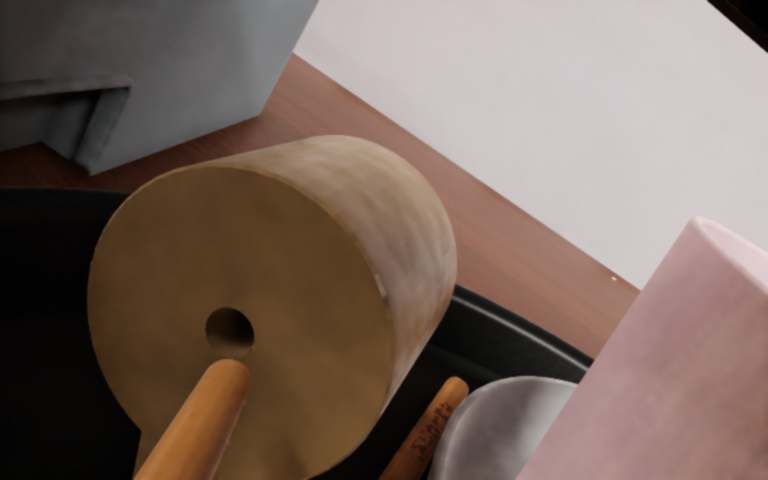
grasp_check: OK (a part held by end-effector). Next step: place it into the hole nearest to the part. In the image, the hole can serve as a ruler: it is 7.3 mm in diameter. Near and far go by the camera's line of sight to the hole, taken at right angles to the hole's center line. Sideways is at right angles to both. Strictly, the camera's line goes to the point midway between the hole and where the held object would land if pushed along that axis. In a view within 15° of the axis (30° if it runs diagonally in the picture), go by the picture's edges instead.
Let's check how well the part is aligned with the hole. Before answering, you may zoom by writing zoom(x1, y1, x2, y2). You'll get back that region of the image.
zoom(40, 50, 470, 480)
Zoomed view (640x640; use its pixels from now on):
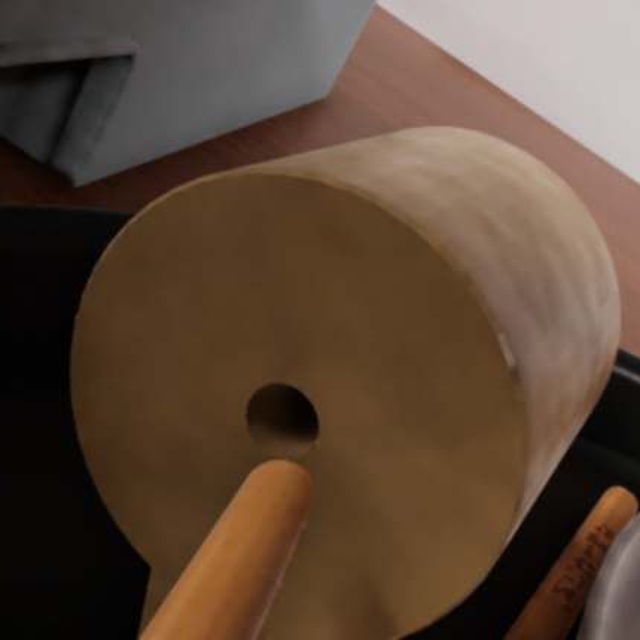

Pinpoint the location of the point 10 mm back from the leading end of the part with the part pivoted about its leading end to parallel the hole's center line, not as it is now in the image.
(215,542)

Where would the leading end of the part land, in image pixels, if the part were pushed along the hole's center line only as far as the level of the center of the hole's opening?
(342,437)

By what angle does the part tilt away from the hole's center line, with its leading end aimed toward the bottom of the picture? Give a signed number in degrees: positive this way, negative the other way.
-10

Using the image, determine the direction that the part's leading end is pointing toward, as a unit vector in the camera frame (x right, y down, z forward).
[0.01, -0.22, 0.97]

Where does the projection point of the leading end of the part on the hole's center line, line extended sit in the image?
(216,468)

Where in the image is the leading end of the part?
(282,487)

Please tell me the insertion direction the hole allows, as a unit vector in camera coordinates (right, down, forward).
[0.28, -0.22, 0.93]

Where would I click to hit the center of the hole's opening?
(282,421)

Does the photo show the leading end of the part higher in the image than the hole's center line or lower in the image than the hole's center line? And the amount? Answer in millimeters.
4.4 mm lower

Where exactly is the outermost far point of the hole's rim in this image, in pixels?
(255,442)

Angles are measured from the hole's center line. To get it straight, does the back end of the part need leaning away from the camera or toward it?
Away from the camera

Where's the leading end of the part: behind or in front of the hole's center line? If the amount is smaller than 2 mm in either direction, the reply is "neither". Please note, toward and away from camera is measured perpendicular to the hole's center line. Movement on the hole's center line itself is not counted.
in front

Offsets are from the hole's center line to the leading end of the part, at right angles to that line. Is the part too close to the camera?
Yes.

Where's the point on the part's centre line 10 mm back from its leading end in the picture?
(251,544)
